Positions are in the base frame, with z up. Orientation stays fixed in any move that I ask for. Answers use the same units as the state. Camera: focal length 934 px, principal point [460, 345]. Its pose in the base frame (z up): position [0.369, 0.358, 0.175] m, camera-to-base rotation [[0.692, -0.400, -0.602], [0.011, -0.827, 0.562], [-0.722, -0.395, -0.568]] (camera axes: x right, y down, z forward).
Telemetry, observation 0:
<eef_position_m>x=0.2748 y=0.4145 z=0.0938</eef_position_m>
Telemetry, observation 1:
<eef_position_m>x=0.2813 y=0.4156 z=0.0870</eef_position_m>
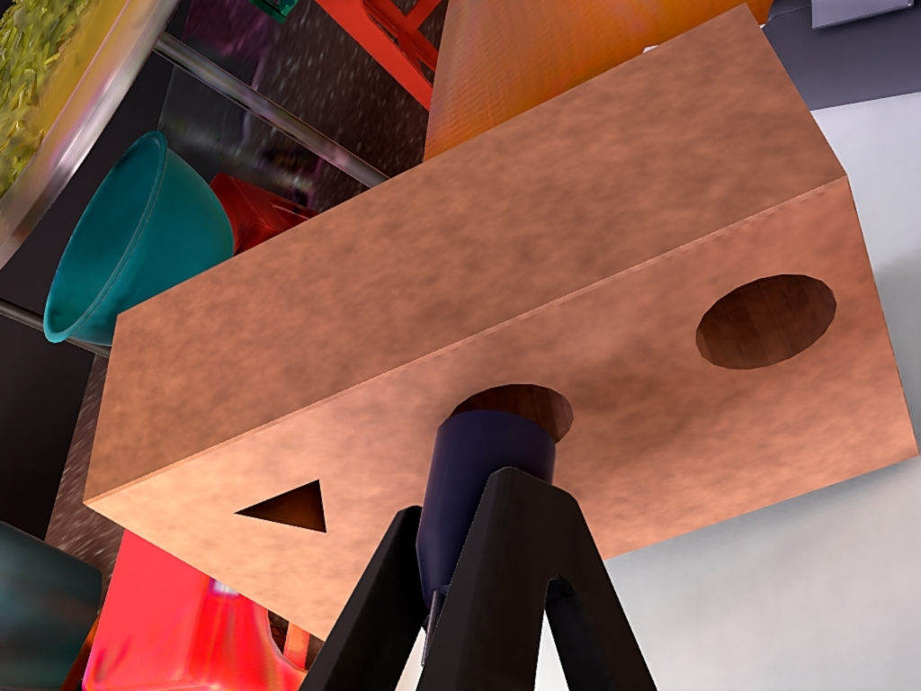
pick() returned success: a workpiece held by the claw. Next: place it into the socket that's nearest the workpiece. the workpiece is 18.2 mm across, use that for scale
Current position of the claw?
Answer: x=0.2813 y=0.4156 z=0.0870
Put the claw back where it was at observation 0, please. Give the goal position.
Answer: x=0.2748 y=0.4145 z=0.0938
